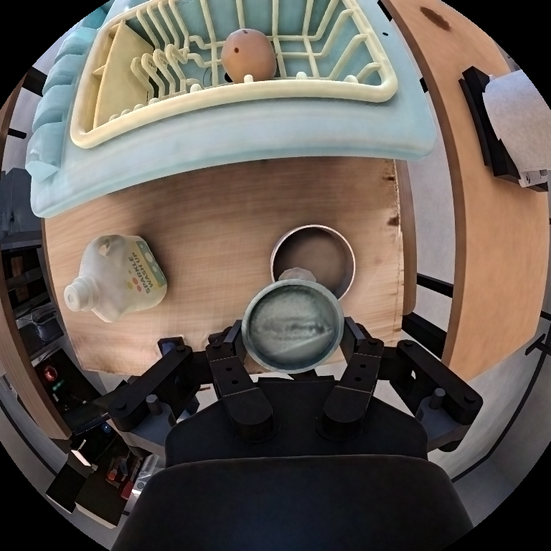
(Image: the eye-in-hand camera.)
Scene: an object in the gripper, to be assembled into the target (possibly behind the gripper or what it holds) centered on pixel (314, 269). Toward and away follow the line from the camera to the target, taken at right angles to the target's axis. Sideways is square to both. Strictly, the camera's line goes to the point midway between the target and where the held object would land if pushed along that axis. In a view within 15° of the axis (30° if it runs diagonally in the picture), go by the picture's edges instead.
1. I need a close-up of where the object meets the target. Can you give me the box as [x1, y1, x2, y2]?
[190, 170, 440, 420]
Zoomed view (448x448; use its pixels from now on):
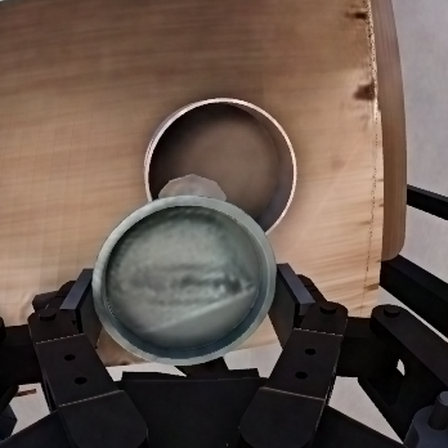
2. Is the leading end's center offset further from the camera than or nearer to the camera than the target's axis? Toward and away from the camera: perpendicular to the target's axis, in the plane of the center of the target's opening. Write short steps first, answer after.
Leading end at (184, 279), target at (223, 177)
Gap along the axis ≈ 18.5 mm
Pushed straight in, it lands at (178, 261)
Its miss has a component of 47.9 px further from the camera
Scale that way ≈ 2.38 px/mm
Offset = 47.9 / 2.38 = 20.1 mm
=> further
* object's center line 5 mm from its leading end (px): (185, 284)
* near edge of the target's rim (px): (185, 111)
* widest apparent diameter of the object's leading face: 153 px
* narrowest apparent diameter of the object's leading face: 139 px
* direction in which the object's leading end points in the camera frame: [-0.05, -0.18, 0.98]
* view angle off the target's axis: 16 deg
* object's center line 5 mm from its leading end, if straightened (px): (185, 284)
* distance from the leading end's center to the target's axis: 38.5 mm
